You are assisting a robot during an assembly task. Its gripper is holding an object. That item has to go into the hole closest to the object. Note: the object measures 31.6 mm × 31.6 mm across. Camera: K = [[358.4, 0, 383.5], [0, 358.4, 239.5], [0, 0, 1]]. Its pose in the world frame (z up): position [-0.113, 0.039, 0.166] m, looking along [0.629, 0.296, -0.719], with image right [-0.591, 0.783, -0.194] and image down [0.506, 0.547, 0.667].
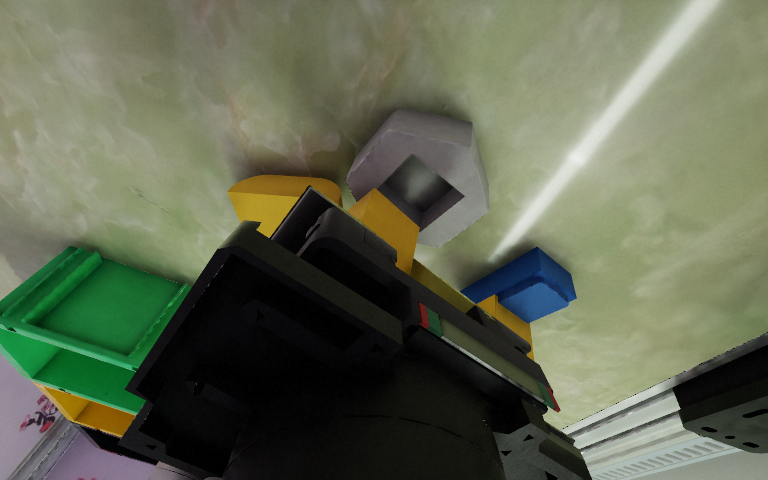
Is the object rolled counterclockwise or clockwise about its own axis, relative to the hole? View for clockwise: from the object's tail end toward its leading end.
Clockwise

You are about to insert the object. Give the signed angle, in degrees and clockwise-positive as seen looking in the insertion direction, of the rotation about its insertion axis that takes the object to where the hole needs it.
-5°

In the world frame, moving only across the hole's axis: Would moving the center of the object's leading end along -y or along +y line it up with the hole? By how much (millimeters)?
+y, 4 mm

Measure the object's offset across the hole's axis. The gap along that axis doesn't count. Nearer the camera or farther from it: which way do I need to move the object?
Nearer the camera.

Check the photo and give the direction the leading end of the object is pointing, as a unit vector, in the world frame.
[0.00, 0.01, -1.00]

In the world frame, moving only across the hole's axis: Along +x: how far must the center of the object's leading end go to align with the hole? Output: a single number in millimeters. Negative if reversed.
-26

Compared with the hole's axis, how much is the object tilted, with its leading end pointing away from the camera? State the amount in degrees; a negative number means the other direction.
0

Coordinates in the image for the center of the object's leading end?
(377, 223)

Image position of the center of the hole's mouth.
(416, 196)

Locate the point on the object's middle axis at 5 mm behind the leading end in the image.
(375, 229)

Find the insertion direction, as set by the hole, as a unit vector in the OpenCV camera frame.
[0.19, -0.67, 0.72]

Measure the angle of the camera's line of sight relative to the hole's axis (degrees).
36 deg

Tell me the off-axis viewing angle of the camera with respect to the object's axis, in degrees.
42 deg

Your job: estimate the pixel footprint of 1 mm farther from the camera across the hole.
1.7

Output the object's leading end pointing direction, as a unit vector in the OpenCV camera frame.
[0.20, -0.66, 0.72]

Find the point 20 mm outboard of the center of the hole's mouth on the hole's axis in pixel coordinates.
(410, 222)

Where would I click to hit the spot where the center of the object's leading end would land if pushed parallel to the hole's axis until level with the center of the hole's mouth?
(378, 220)

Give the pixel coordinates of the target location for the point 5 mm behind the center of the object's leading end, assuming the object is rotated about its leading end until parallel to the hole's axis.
(375, 229)
